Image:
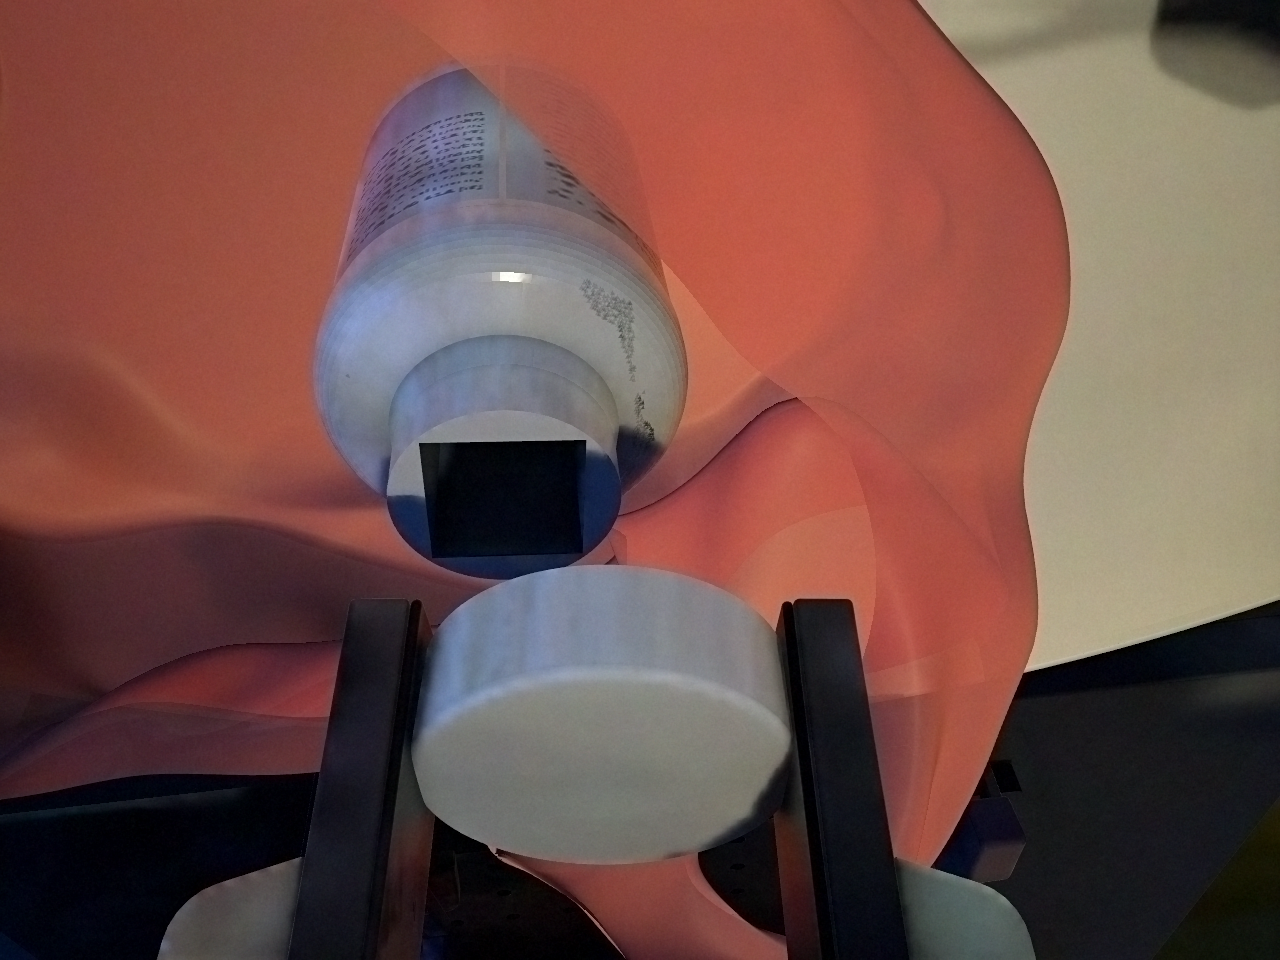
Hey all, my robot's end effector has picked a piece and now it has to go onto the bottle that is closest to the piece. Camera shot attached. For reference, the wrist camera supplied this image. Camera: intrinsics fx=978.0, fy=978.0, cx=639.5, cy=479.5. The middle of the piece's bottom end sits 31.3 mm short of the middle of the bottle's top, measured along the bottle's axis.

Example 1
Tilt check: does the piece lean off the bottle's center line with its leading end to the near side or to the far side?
near side

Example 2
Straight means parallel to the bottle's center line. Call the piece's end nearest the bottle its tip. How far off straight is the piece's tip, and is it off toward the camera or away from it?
3°, toward the camera

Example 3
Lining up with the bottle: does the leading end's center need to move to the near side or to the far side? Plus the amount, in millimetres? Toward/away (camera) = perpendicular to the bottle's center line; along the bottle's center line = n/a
2.1 mm to the far side

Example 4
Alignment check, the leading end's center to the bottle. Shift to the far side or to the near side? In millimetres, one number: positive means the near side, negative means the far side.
-2.1

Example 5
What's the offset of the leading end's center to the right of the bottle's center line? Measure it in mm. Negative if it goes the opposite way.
11.1

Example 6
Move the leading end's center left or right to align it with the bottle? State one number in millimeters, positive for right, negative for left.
-11.1

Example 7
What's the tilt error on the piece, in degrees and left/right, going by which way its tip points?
5° right
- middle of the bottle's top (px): (505, 502)
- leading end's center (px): (606, 680)
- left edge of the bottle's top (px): (386, 507)
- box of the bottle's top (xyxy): [387, 411, 620, 579]
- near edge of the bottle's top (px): (498, 410)
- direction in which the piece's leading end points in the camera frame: [-0.01, -0.71, 0.71]
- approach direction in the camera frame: [-0.10, -0.67, 0.73]
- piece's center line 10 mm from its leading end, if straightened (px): (613, 761)
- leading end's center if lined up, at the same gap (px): (505, 698)
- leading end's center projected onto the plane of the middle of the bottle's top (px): (589, 487)
